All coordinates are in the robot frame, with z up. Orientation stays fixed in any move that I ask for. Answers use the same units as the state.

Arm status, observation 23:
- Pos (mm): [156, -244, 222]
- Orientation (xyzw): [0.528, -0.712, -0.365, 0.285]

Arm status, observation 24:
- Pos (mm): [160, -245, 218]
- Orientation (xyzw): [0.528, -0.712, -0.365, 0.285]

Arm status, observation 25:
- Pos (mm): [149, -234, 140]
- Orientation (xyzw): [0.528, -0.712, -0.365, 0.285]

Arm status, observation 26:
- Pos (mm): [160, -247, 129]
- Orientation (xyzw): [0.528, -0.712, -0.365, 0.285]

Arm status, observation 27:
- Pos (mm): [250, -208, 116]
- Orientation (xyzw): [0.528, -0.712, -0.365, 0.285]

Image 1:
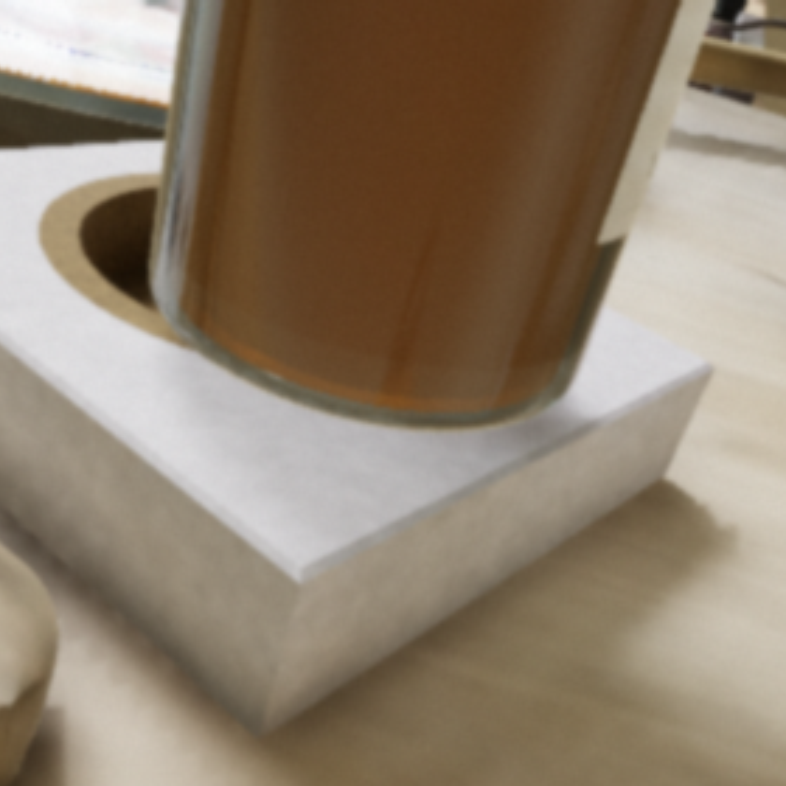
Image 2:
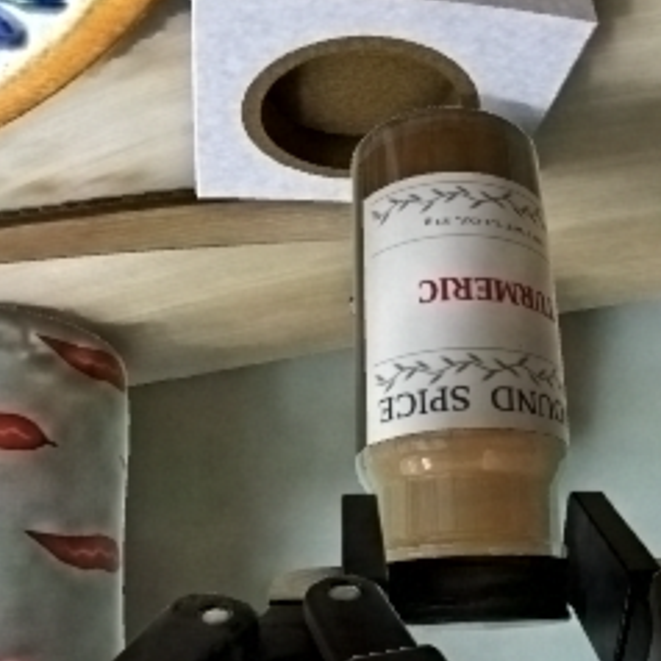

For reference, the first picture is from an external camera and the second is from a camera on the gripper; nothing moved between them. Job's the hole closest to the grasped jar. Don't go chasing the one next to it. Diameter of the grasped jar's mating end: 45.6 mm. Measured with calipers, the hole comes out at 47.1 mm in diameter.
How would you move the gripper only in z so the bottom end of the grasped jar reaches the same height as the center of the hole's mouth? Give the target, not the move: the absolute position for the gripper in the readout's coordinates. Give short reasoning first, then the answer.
Now at [250, -208, 116]
Move by [0, 0, -4]
x: 250 + 0 = 250
y: -208 + 0 = -208
z: 116 - 4 = 112
Answer: [250, -208, 112]

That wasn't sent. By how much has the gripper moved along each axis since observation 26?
[90, 39, -13]

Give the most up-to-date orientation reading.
[0.528, -0.712, -0.365, 0.285]
